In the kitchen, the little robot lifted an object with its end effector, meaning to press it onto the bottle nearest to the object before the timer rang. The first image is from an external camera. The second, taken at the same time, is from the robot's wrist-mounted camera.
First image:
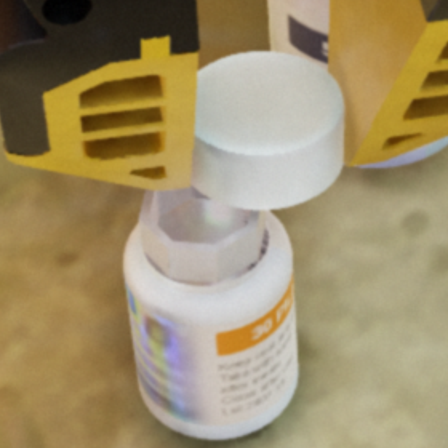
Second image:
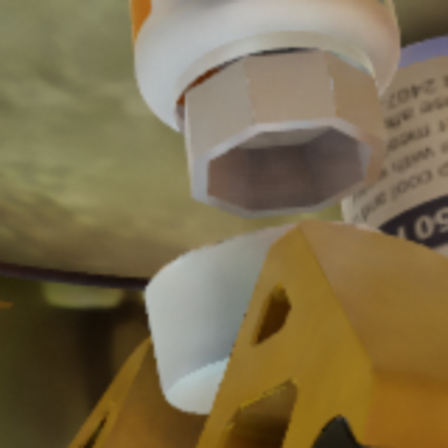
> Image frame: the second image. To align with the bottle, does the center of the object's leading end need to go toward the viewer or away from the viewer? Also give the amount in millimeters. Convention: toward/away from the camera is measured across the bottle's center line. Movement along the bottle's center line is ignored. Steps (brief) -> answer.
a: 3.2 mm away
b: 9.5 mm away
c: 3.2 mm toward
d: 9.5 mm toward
The second image: leading end at (268, 269), bottle at (286, 171)
The first image: leading end at (262, 158), bottle at (202, 205)
Let g be the gap along the axis, d the offset away from the second image's camera, and s the offset to the right in the second image
s ≈ -3.1 mm
In the second image it looks 9.0 mm out along the axis: 0.88 g + 0.48 d + 0.01 s = 9.0
In the first image it looks 9.3 mm across the axis (right is positive): 0.77 d - 0.63 s = 9.3
Solving: g = 5.1 mm, d = 9.5 mm
Answer: d
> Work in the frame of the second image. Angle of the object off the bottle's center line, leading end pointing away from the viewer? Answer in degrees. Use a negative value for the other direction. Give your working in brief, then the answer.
If it were straight, the object would be seen about 66° from end-on
It's seen about 72° from end-on
Its tail end leans 72 - 66 = 6° away from the viewer, so its leading end points toward the viewer
Answer: -6
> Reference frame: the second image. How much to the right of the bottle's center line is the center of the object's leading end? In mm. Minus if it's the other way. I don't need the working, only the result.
-3.1
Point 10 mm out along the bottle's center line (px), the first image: (198, 159)
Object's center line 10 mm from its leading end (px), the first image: (261, 105)
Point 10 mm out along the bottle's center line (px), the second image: (302, 270)
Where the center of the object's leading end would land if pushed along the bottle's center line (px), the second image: (261, 222)
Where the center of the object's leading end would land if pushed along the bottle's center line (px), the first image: (263, 181)
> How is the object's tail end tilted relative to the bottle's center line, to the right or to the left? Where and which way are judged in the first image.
Right
